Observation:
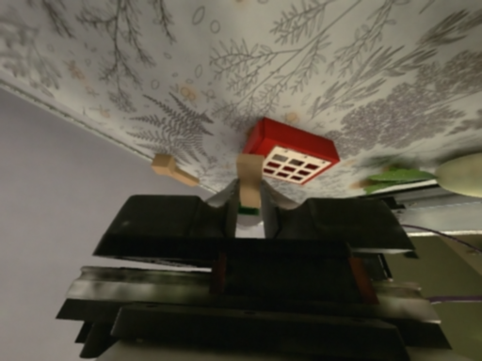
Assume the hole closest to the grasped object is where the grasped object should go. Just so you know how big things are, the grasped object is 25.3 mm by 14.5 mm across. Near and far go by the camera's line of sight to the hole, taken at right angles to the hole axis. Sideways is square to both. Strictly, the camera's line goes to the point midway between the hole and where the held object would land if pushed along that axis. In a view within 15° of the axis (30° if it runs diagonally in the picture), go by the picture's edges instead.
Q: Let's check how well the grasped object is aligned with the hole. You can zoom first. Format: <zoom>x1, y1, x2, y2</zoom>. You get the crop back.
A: <zoom>220, 140, 320, 240</zoom>
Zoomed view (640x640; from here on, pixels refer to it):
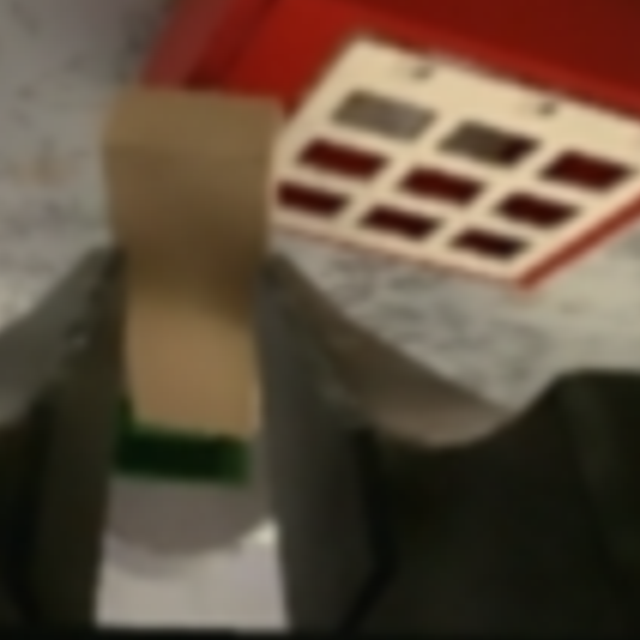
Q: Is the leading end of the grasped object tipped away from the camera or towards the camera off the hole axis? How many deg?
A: 9° towards
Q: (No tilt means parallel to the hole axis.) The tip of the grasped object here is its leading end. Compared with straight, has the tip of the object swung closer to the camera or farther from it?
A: closer
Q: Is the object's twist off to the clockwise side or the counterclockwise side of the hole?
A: clockwise
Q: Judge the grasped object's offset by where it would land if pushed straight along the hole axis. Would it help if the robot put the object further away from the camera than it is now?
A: Yes
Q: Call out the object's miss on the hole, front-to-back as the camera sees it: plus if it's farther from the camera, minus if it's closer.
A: -5 mm
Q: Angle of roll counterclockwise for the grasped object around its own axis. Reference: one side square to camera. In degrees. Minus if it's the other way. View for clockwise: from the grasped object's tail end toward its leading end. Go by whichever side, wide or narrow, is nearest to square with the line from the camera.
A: -11
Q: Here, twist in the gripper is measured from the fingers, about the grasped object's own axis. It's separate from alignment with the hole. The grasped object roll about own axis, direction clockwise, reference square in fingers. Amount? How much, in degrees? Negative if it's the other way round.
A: 10
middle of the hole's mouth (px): [178, 437]
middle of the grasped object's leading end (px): [198, 402]
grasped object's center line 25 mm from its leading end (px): [197, 328]
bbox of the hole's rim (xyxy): [116, 396, 239, 480]
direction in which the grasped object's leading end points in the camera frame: [0.07, 0.67, 0.74]
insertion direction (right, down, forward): [-0.08, 0.50, 0.86]
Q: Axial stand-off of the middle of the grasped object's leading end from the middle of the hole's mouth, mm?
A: Can't tell exactly from this far: about 31 to 55 mm. A closer look would help.
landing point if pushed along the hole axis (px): [176, 456]
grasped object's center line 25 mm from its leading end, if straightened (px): [218, 354]
